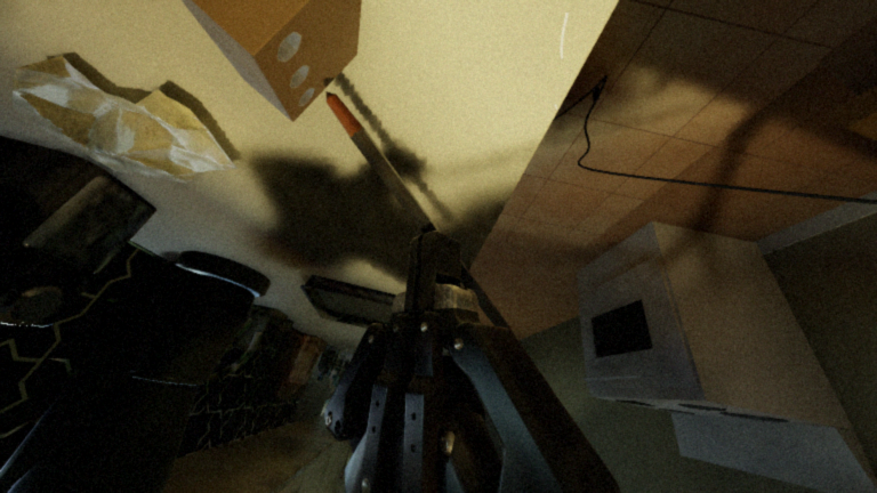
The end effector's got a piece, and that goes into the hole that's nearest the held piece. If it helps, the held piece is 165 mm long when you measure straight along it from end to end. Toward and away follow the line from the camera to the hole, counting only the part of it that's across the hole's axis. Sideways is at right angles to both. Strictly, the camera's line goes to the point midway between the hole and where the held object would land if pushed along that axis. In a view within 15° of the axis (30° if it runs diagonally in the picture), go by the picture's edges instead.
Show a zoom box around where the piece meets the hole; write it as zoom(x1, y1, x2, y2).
zoom(260, 30, 380, 150)
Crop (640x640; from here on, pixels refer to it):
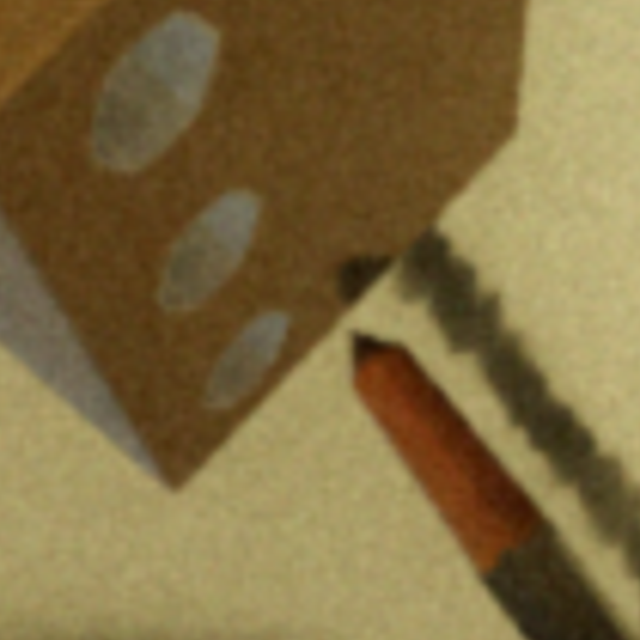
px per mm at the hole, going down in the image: 14.4

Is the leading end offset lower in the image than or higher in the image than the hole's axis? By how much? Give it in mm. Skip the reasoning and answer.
higher, 3.0 mm

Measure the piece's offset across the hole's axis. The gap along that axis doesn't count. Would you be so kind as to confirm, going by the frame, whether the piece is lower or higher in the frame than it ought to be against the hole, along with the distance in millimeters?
Higher, 3.0 mm
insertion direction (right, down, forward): [-0.71, -0.62, -0.35]
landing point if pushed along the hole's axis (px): (254, 236)
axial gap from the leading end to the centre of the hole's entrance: 8.1 mm
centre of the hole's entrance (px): (210, 252)

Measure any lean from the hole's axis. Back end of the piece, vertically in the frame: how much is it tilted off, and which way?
11°, down

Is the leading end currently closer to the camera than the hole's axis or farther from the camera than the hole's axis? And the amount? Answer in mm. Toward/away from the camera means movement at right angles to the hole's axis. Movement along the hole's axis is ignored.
farther, 4.3 mm

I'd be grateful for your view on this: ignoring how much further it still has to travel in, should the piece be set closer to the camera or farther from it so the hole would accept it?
closer
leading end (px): (350, 329)
